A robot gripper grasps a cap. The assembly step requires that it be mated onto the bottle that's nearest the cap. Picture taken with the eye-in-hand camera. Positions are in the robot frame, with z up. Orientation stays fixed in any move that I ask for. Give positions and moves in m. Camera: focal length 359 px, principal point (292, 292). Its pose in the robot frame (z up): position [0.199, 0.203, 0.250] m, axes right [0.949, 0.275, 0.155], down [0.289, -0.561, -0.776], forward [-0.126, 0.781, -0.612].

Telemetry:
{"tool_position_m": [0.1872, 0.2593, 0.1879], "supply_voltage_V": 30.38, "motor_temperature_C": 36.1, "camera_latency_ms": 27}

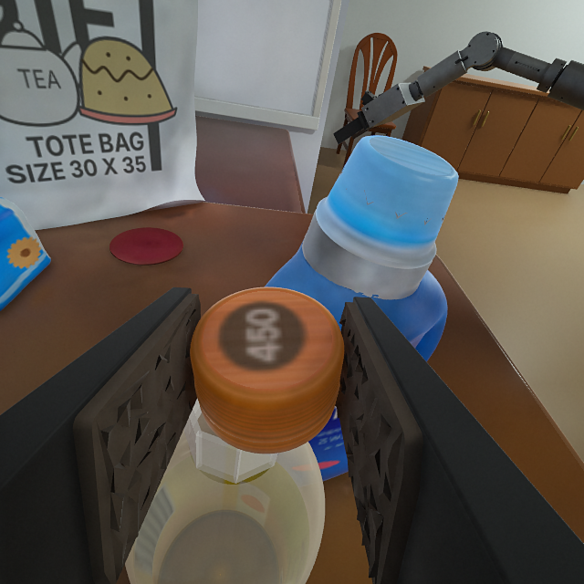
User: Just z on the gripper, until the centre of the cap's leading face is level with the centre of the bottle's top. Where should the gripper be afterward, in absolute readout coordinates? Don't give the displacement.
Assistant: [0.1872, 0.2593, 0.1828]
